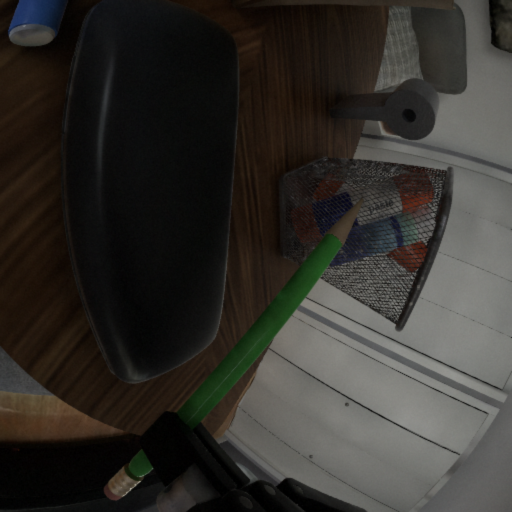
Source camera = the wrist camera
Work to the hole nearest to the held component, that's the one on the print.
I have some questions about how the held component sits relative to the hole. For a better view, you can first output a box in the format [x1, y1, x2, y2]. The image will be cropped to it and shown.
[290, 60, 470, 240]
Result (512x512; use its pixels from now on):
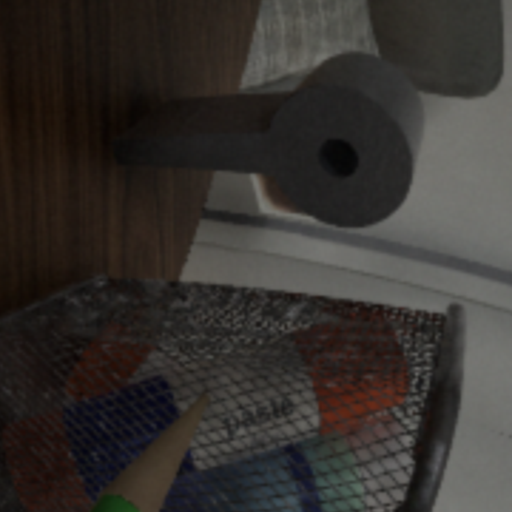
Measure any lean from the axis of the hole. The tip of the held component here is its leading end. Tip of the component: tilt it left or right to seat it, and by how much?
Left by 3°
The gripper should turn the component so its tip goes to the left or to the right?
So the tip goes to the left.
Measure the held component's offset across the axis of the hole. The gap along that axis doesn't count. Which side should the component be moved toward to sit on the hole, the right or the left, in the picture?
left
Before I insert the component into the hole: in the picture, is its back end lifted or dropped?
Dropped
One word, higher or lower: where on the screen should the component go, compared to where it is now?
higher
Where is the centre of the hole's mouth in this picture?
(338, 158)
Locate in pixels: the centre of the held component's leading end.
(206, 396)
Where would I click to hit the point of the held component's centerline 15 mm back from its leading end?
(159, 463)
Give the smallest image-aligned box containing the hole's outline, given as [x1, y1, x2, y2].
[317, 138, 358, 178]
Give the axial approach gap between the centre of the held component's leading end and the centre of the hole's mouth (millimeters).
114
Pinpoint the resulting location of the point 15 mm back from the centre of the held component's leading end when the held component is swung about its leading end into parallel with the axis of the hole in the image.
(169, 454)
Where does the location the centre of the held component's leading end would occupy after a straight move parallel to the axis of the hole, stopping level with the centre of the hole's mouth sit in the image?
(339, 168)
